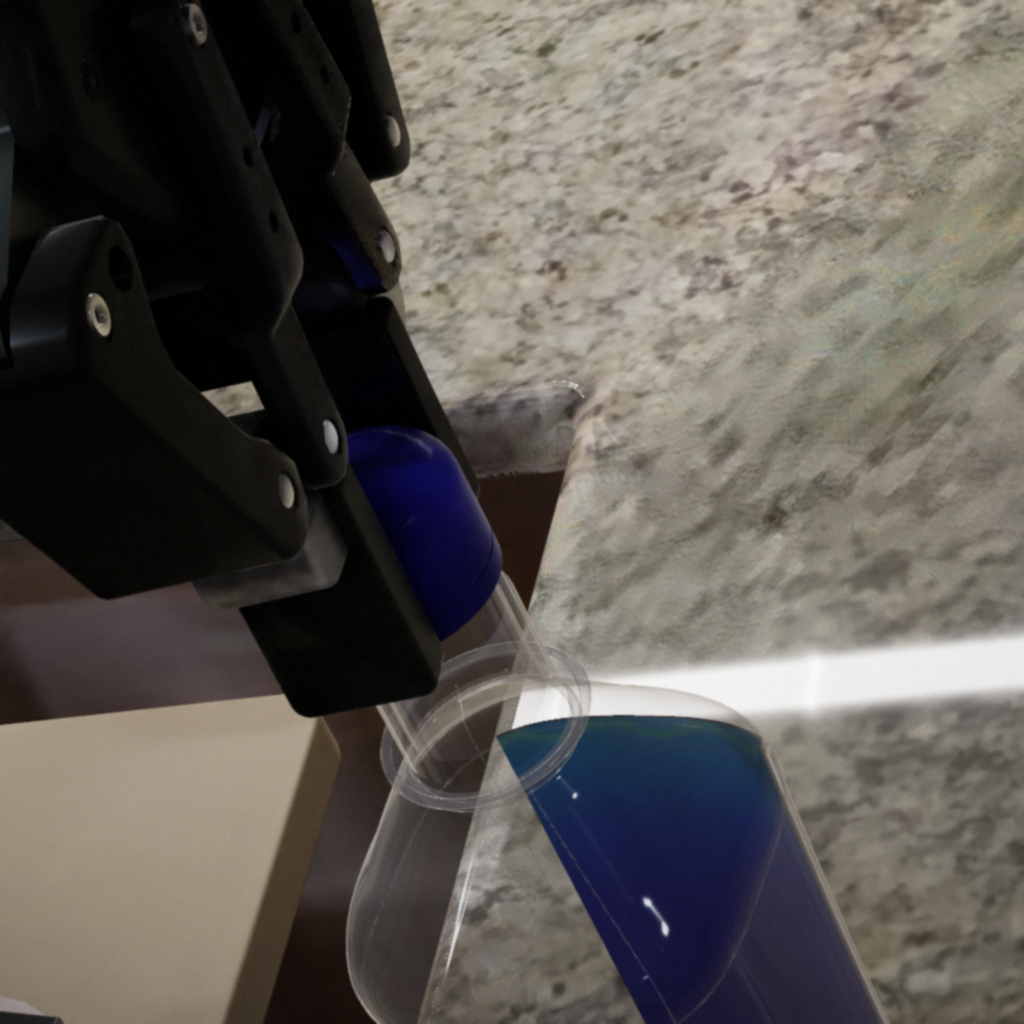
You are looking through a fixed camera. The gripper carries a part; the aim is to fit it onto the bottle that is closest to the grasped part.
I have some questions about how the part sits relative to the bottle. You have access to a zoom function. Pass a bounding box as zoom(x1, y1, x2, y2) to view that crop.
zoom(310, 480, 630, 800)
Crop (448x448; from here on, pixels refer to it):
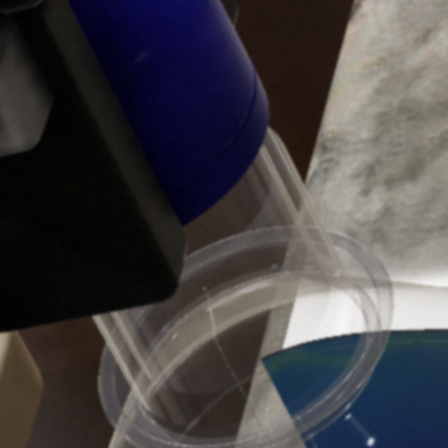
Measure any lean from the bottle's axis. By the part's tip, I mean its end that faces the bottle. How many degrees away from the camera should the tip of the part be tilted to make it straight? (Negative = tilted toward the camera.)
3°
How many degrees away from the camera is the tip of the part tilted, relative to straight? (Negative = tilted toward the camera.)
-3°
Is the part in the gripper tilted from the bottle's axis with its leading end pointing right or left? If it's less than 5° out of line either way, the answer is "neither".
neither
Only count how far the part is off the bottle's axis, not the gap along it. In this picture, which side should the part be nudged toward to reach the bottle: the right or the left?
It should be nudged toward the right.
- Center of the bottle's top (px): (171, 199)
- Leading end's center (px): (126, 156)
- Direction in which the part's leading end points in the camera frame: [0.34, 0.75, 0.57]
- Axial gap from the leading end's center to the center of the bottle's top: 7.2 mm
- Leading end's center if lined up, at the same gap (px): (146, 149)
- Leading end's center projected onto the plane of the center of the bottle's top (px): (152, 206)
